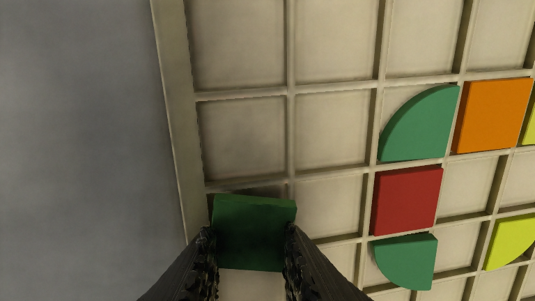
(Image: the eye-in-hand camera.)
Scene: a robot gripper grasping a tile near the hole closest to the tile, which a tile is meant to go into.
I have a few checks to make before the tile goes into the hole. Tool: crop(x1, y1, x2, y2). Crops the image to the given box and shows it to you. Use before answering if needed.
crop(170, 150, 320, 300)
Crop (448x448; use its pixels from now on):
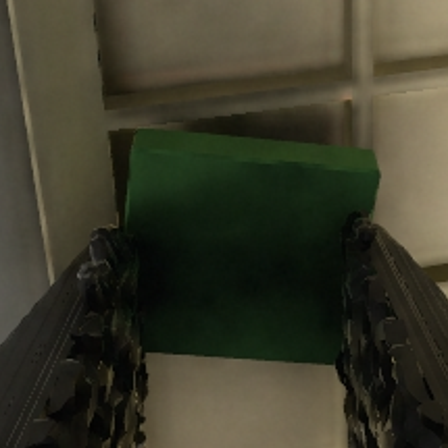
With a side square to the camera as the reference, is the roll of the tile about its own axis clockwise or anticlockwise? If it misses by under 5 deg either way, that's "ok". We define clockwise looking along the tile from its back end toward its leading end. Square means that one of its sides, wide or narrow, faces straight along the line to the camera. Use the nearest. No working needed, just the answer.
clockwise
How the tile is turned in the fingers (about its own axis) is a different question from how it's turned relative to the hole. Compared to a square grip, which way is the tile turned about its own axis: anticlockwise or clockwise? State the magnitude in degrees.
clockwise, 8 deg
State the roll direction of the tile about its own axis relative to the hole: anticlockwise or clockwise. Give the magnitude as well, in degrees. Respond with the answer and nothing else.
clockwise, 10 deg
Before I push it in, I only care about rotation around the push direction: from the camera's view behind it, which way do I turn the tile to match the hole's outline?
Counterclockwise
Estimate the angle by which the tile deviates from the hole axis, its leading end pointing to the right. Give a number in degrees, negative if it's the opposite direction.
8
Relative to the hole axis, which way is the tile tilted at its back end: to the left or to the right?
left
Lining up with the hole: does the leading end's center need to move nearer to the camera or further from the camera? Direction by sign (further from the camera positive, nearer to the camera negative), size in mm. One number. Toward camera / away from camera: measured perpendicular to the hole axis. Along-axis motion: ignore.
0
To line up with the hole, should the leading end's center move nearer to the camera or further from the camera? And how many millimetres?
0 mm
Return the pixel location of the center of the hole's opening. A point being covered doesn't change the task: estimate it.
(238, 220)
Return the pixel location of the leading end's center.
(243, 238)
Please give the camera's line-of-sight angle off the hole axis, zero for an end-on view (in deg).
34 deg
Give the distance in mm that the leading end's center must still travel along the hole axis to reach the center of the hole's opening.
3 mm
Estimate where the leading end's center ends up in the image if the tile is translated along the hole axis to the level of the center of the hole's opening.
(239, 222)
